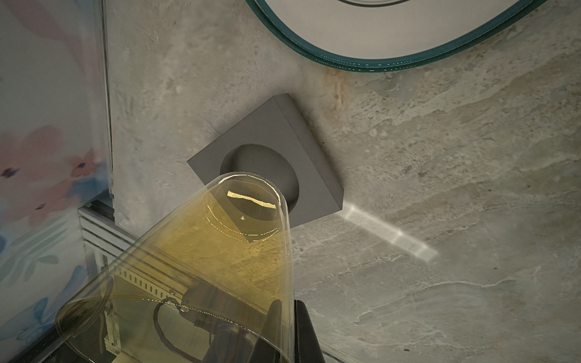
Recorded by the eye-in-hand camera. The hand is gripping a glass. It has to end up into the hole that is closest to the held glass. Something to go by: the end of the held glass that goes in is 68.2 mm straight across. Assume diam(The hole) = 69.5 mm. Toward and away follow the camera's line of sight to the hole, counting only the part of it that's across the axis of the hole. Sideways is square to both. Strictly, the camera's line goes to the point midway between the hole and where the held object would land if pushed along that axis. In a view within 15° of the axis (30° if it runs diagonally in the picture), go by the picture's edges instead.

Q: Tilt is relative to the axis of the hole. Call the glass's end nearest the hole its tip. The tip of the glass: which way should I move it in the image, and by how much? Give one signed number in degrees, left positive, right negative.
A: -11.4°
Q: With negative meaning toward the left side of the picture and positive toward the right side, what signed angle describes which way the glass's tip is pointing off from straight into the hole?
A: -11.4°
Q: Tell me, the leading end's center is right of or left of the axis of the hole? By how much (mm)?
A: 4.7 mm right
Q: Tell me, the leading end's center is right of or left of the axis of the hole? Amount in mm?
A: 4.7 mm right
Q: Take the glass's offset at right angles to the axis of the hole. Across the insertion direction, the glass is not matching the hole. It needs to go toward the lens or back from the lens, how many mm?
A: Toward the lens, 5.8 mm.
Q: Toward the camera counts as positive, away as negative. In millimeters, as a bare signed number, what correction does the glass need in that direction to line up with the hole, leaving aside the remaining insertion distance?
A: 5.8
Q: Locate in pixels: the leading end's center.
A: (246, 207)
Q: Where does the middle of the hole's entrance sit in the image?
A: (257, 185)
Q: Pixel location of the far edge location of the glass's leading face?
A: (226, 229)
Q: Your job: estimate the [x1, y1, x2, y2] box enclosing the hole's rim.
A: [219, 143, 299, 220]
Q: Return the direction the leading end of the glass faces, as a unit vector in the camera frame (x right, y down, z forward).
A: [0.08, -0.51, 0.86]
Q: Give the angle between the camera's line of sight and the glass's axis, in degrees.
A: 41.3
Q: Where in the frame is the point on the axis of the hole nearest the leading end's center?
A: (245, 198)
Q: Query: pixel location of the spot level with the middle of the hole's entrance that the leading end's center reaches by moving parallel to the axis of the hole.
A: (258, 193)
